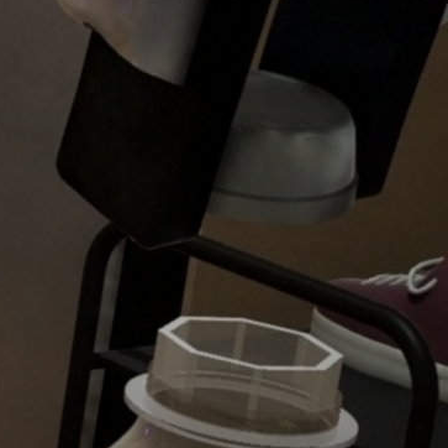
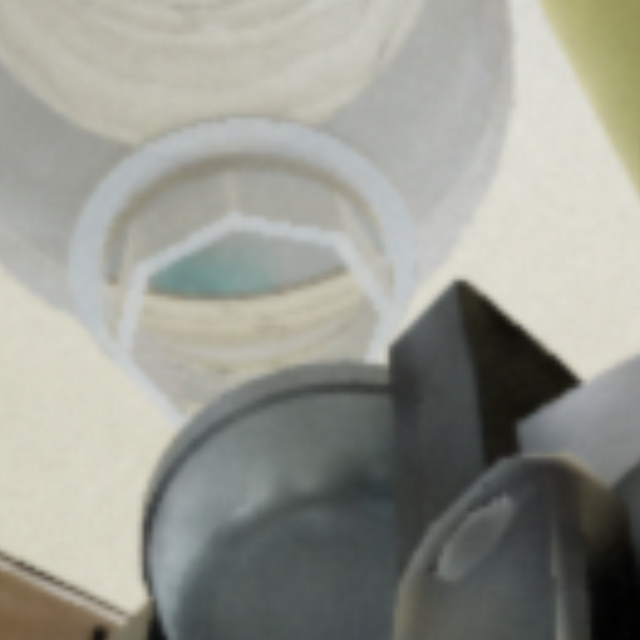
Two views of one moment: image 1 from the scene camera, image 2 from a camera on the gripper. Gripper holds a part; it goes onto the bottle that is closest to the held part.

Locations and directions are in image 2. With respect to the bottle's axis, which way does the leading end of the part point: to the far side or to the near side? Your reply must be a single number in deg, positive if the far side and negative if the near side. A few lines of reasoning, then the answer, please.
If it were straight, the part would be seen about 45° from end-on
It's seen about 34° from end-on
Its tail end leans 45 - 34 = 11° to the near side, so its leading end points to the far side
=> +11

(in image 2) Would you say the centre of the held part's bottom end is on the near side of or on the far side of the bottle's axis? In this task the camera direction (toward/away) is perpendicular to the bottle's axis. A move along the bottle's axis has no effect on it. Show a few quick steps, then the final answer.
Image 2: leading end at [336, 530], bottle at [255, 335]
Image 1: leading end at [242, 179], bottle at [250, 342]
Let g be the gap along the axis, d the offset away from image 2's camera, and s the offset to the right in image 2
s ≈ 4.2 mm
In image 2 it looks 15.6 mm out along the axis: 0.6 g + 0.8 d - 0.02 s = 15.6
In image 1 it looks 21.2 mm out along the axis: 0.97 g + 0.26 d - 0.03 s = 21.2
Solving: g = 20.9 mm, d = 3.9 mm
=> far side

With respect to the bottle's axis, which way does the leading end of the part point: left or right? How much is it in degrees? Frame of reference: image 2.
0°

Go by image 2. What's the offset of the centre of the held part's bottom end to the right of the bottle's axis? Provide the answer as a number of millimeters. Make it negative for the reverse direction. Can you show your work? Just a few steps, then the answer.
Leading end at [336, 530], bottle at [255, 335]
Gap along the axis ≈ 21.1 mm
Pushed straight on, it lands at [308, 363]
Its miss has a component of 48.5 px right
Scale that way ≈ 11.56 px/mm
Offset = 48.5 / 11.56 = 4.2 mm
=> +4.2
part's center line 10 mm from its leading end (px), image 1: [254, 109]
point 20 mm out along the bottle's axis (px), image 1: [274, 197]
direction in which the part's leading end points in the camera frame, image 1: [-0.10, 0.91, 0.40]
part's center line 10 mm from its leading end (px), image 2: [350, 609]
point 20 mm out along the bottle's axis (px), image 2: [275, 493]
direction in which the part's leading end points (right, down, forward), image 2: [-0.11, -0.51, 0.85]
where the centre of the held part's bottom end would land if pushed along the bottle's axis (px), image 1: [217, 330]

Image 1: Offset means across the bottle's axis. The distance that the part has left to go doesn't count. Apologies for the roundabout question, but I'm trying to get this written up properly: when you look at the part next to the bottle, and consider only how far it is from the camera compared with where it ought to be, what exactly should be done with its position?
Move it closer to the camera

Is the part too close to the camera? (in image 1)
No.
